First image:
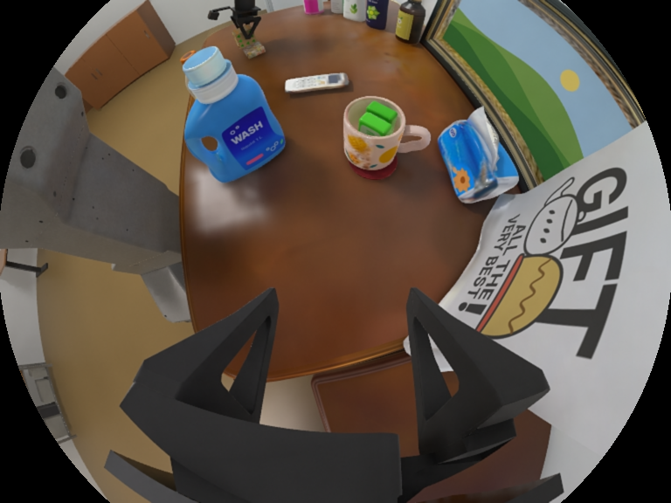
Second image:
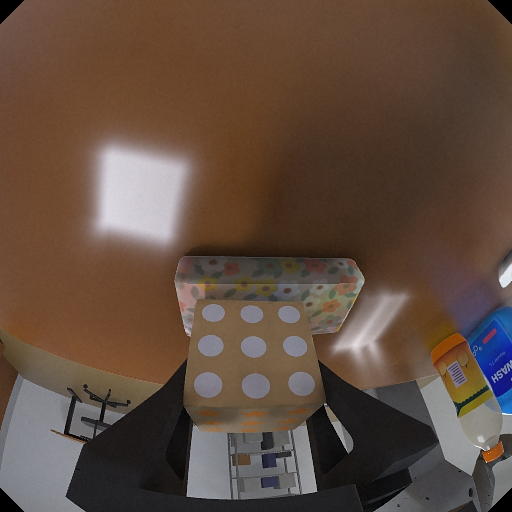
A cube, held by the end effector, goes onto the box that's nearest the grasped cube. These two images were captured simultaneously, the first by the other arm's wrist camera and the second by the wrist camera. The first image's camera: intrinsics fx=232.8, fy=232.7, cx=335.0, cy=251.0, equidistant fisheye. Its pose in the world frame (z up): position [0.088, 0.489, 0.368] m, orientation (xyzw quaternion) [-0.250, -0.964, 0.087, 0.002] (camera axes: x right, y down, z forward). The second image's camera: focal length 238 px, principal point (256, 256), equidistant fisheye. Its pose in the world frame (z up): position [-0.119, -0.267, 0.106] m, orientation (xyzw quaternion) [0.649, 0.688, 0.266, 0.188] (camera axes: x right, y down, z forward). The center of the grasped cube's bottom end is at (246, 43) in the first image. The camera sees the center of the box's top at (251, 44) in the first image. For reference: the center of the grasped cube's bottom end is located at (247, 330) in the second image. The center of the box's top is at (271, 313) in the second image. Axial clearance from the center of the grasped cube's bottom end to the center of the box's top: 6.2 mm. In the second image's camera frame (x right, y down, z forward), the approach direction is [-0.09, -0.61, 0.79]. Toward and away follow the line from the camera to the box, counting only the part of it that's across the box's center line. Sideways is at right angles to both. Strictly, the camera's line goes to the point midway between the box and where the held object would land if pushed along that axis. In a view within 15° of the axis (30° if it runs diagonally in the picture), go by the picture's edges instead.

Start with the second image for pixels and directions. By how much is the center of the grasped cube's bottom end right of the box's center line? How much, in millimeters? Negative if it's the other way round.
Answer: -15.2
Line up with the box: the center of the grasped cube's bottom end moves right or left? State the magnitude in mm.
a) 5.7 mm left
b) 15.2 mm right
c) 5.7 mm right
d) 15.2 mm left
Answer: b
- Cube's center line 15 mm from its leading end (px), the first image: (245, 39)
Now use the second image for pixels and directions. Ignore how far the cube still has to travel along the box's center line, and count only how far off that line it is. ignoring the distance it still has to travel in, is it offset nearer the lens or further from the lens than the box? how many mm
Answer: further from the lens, 5.3 mm
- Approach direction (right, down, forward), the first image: [0.04, 0.17, 0.98]
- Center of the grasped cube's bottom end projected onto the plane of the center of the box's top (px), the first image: (247, 44)
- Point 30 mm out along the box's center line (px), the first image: (248, 37)
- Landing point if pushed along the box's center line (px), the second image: (246, 322)
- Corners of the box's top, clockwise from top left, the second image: (173, 279), (367, 279), (338, 333), (186, 338)
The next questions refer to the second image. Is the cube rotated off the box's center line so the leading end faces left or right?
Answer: Right
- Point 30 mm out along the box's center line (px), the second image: (279, 359)
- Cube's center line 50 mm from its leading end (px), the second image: (250, 414)
